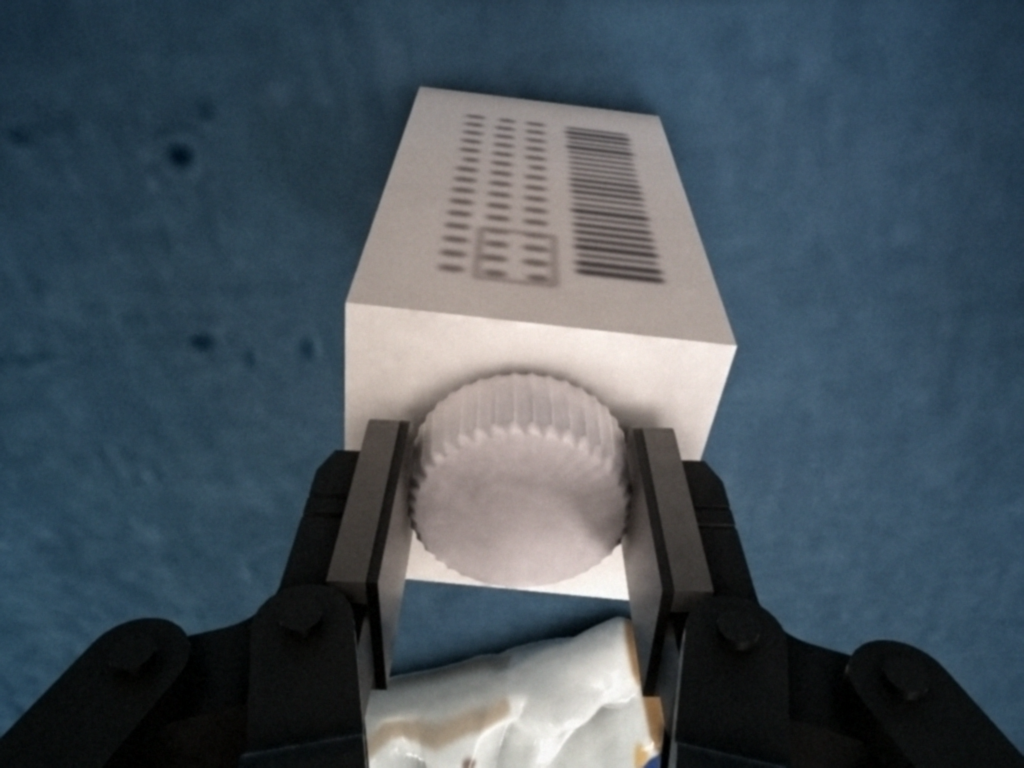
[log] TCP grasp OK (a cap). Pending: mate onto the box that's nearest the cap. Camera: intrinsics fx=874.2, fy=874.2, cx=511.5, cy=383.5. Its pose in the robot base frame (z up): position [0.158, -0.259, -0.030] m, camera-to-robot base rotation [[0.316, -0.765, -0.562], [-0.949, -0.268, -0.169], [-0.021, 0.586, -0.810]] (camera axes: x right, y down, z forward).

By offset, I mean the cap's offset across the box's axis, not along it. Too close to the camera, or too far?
Too close.
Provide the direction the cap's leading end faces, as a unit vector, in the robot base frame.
[-0.01, 0.01, -1.00]
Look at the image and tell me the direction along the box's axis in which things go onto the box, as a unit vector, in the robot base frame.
[0.00, 0.00, -1.00]
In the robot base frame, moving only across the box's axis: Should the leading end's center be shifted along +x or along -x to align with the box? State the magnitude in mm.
-x, 4.9 mm
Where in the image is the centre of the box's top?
(519, 471)
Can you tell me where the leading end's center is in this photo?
(520, 459)
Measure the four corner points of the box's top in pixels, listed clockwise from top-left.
(344, 301), (738, 345), (655, 603), (342, 573)
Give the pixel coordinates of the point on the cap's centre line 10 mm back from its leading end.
(520, 499)
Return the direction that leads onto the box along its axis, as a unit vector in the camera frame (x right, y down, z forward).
[0.02, -0.59, 0.81]
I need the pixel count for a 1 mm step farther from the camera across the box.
4.2
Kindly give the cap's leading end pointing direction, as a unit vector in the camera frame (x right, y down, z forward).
[0.01, -0.58, 0.81]
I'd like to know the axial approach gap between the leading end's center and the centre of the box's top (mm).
2.6 mm
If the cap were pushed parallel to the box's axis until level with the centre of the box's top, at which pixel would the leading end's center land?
(520, 449)
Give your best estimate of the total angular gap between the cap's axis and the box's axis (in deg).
1 degree
